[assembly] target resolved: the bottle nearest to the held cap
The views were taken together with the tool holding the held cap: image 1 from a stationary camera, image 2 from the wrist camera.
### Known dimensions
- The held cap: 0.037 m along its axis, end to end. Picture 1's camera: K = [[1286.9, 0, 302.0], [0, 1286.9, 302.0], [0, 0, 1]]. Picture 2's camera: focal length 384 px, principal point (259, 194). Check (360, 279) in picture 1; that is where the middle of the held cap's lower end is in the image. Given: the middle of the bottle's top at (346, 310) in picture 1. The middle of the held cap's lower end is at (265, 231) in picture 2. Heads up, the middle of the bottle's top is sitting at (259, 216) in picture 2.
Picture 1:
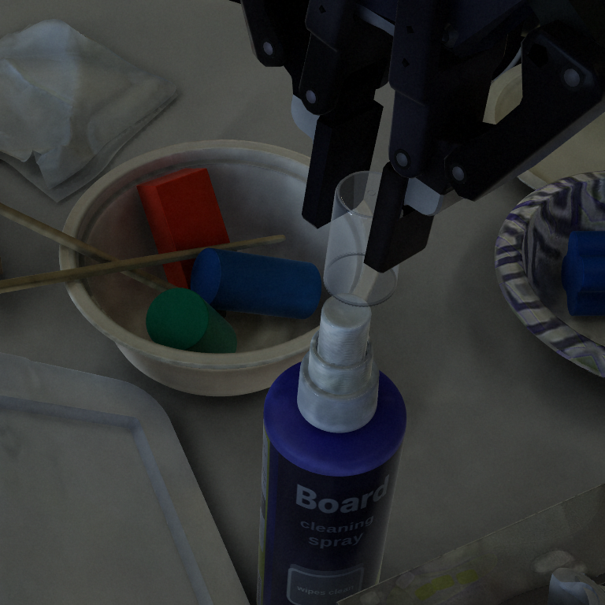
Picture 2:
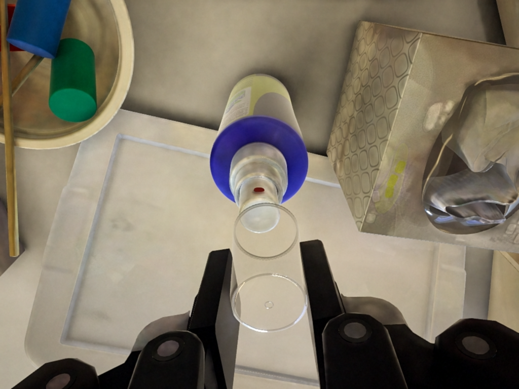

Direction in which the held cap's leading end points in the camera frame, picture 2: [-0.01, -0.44, 0.90]
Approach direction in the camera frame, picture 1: [-0.05, 0.68, 0.73]
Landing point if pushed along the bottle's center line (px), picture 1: (356, 311)
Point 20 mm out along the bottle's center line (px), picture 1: (351, 266)
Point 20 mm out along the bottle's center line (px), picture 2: (259, 245)
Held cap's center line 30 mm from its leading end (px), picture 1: (369, 210)
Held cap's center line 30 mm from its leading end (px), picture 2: (268, 287)
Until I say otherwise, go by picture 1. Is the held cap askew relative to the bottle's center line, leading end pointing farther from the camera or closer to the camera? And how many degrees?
0°
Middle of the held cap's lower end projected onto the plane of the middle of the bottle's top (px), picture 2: (265, 211)
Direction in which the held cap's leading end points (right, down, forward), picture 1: [-0.06, 0.67, 0.74]
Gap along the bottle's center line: 15 mm
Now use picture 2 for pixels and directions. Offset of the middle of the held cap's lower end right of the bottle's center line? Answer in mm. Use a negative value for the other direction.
2
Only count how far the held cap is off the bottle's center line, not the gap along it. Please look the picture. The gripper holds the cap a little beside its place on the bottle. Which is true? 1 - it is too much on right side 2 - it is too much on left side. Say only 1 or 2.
1
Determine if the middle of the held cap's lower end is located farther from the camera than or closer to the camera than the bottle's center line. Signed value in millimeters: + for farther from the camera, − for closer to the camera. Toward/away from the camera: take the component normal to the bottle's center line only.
-2
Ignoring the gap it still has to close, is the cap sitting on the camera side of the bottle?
Yes
